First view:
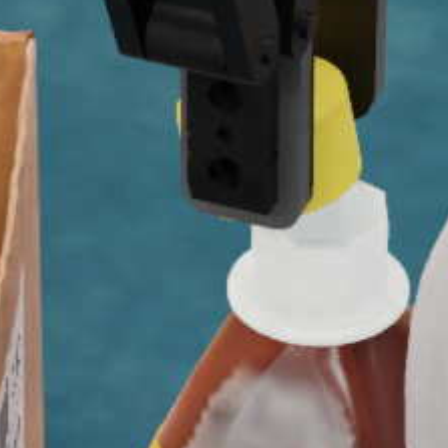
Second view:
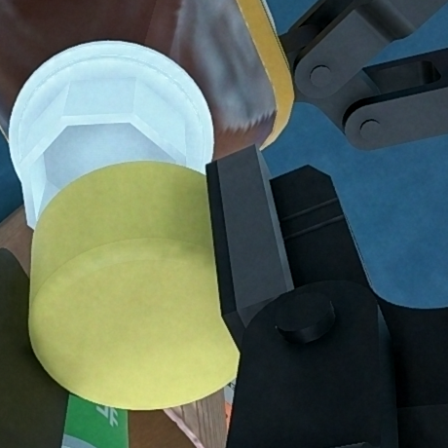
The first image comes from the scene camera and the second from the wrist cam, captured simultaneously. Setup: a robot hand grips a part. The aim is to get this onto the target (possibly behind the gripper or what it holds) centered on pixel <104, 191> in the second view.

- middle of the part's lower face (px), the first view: [275, 176]
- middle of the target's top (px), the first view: [319, 209]
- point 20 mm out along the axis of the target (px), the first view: [320, 116]
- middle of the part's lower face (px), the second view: [141, 250]
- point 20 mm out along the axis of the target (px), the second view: [95, 263]
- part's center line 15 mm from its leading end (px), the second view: [145, 324]
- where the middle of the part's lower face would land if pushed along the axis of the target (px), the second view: [142, 226]
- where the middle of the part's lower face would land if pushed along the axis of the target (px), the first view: [275, 208]

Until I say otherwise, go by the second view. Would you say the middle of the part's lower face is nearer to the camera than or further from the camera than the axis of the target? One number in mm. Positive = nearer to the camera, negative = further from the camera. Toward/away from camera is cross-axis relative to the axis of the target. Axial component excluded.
-5

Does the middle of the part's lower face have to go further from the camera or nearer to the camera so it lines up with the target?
nearer

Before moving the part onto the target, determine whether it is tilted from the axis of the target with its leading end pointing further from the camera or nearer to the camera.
nearer

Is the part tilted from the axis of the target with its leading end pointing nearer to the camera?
yes

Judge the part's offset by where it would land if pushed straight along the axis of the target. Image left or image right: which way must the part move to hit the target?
Image left

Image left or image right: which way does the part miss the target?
Image right

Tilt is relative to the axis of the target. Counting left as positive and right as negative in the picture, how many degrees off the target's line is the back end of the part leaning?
-4.4°
